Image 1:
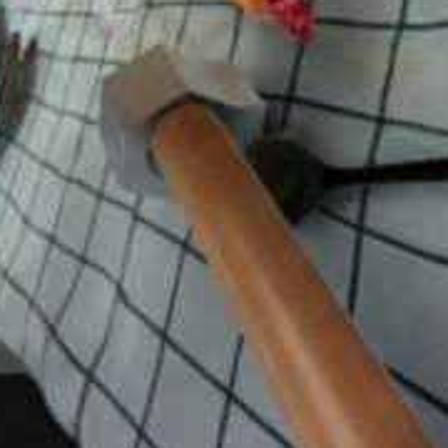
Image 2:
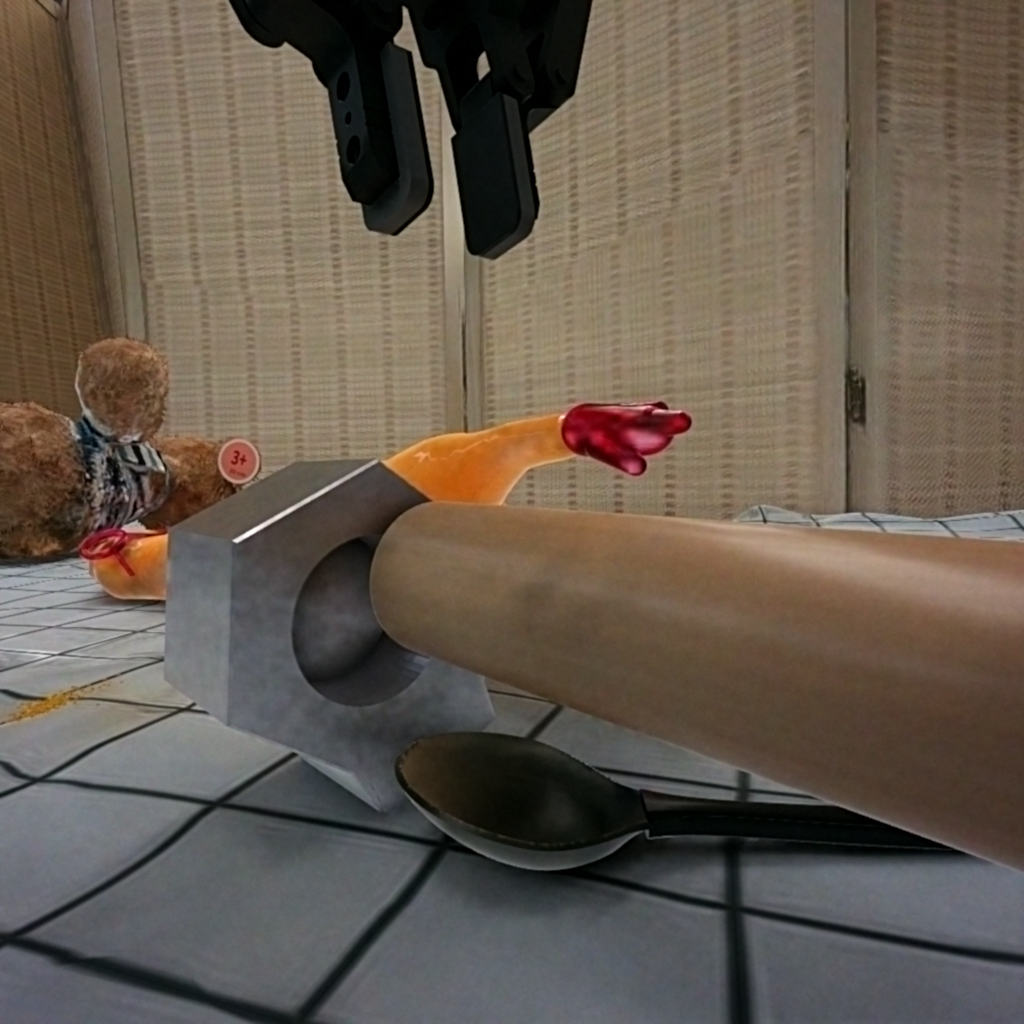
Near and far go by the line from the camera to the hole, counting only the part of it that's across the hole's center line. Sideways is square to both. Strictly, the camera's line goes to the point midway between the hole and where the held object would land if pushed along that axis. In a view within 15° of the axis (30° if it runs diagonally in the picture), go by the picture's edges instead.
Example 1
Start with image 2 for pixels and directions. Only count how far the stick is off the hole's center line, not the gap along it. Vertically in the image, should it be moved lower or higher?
Lower
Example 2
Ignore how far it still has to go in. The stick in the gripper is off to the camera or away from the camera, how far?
Away from the camera, 7.0 mm.
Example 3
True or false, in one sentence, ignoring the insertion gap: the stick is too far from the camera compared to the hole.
True, it is too far from the camera.
